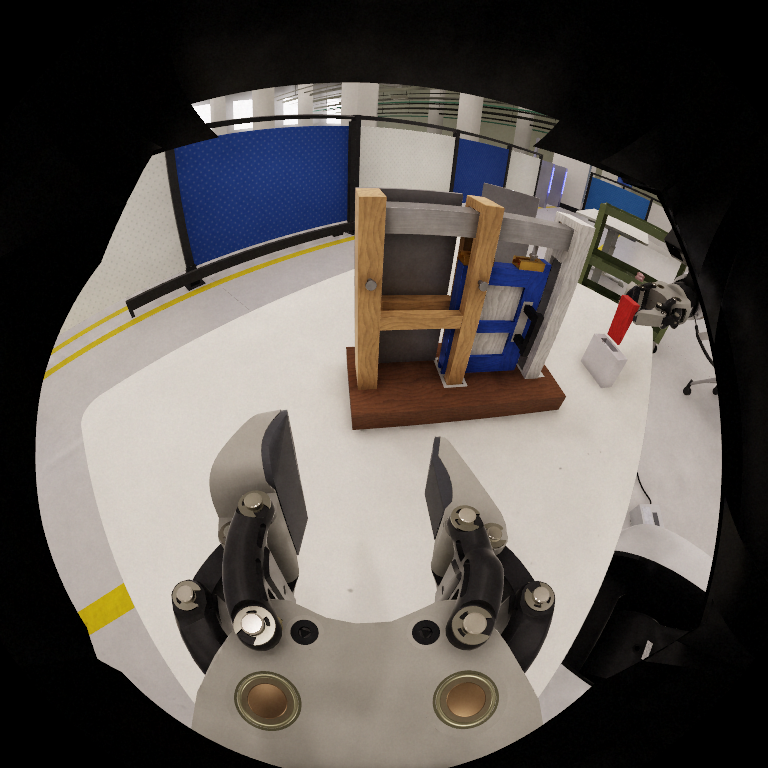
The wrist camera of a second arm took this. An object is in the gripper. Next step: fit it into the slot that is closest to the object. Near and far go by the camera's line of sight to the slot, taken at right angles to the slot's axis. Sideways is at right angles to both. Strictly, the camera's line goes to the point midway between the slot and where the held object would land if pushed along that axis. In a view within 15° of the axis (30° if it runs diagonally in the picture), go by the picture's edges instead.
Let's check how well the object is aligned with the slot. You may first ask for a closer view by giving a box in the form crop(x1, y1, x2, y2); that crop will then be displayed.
crop(560, 260, 660, 360)
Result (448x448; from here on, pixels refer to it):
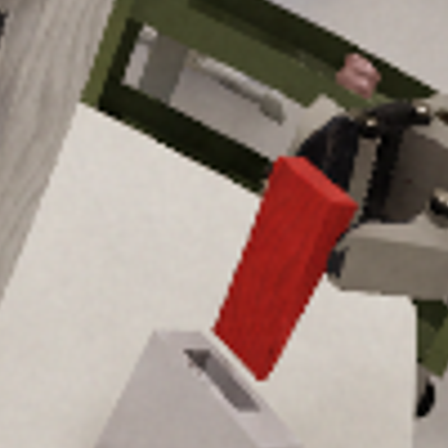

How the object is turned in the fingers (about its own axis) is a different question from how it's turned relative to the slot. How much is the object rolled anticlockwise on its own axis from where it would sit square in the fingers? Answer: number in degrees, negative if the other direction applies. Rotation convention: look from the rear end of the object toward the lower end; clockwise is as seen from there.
-1

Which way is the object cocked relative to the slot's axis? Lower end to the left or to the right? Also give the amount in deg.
1 deg right

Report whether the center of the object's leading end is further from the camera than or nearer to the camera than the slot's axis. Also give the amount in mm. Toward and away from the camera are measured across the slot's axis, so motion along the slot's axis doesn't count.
Can't tell exactly from this view: probably between 7 mm nearer and 9 mm further. A closer look or another angle would help.

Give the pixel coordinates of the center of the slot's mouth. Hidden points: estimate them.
(222, 380)

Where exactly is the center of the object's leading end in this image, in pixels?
(238, 356)

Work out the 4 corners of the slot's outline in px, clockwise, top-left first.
(182, 349), (209, 350), (263, 411), (237, 411)

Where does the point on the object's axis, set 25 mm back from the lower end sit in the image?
(267, 293)

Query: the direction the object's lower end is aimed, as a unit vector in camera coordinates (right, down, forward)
[-0.02, 0.73, 0.69]

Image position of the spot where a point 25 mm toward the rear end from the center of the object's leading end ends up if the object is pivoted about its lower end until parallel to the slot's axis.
(269, 294)

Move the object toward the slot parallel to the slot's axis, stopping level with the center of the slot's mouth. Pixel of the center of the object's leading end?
(226, 378)
